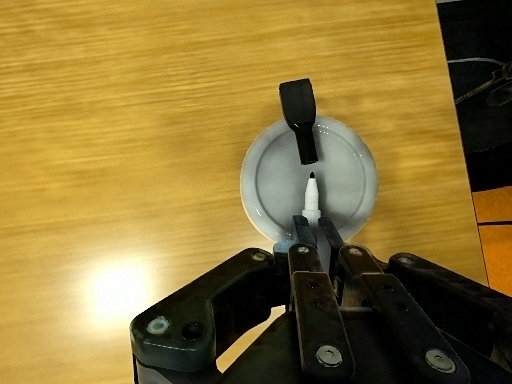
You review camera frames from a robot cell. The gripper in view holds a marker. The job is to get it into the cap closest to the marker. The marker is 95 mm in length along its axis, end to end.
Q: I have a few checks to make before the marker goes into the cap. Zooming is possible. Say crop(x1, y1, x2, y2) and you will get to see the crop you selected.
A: crop(280, 140, 380, 240)
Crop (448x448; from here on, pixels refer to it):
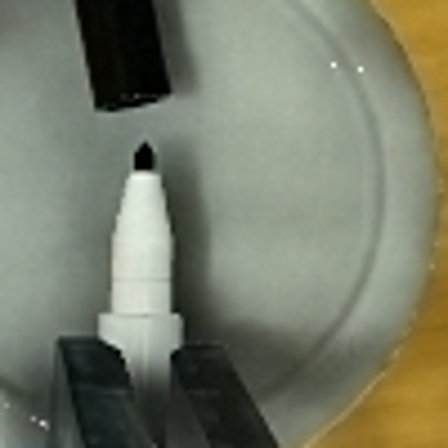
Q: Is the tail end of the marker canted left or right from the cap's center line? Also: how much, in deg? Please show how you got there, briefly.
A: Leading end at (145, 140)
20 mm back along its center line: (141, 305)
If it were straight, that would be at (177, 302)
The difference has a component of 36.2 px left
At about 8.43 px/mm, that's 36.2 / 8.43 = 4.3 mm
Its tail end leans asin(4.3 / 20) = 12° that way, so its leading end points right
So: Left, 12°
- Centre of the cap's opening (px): (133, 103)
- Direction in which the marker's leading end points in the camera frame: [0.03, -1.00, 0.04]
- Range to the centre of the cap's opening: 17.8 cm
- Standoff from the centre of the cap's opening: 5.3 mm
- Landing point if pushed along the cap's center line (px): (136, 97)
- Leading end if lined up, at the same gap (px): (142, 144)
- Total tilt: 12°
